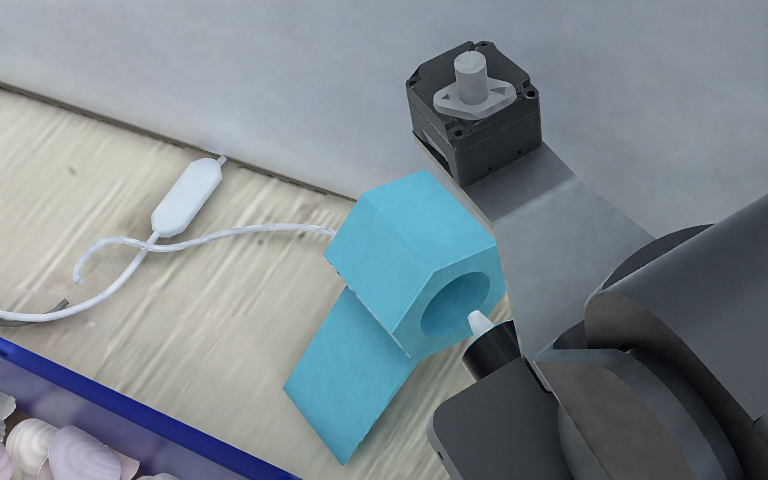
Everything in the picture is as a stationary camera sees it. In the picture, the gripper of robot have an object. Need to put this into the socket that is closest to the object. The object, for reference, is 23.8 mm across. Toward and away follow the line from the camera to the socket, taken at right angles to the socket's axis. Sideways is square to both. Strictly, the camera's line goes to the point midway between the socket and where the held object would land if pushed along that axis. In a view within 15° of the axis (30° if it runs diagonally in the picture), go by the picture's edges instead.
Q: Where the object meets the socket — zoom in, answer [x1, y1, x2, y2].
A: [350, 250, 520, 420]
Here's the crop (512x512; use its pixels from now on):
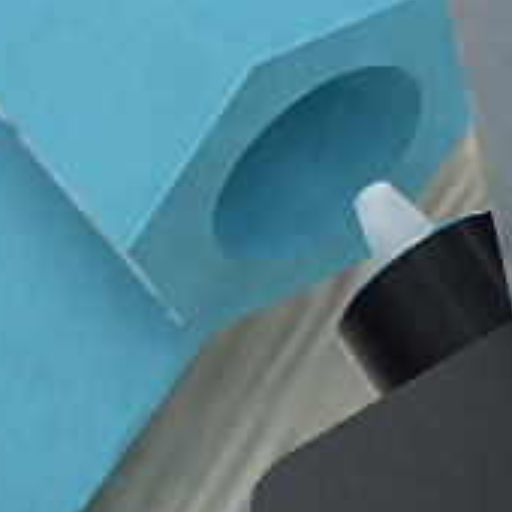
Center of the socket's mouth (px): (317, 165)
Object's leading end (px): (370, 194)
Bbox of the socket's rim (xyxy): [212, 64, 421, 262]
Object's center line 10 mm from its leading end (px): (420, 265)
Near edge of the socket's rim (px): (274, 118)
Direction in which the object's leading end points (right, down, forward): [-0.51, -0.74, 0.44]
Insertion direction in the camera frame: [-0.57, -0.62, 0.54]
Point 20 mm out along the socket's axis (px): (428, 285)
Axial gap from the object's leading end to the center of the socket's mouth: 8.4 mm
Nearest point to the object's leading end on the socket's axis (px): (363, 214)
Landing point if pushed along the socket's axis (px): (325, 144)
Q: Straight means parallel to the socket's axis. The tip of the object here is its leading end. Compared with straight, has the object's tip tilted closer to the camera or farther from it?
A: Closer to the camera.
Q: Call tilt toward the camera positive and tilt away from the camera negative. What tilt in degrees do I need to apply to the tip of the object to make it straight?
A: -6.4°
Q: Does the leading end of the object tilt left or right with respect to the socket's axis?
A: Right
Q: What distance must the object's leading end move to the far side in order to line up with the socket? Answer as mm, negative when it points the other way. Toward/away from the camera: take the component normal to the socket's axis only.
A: 2.4
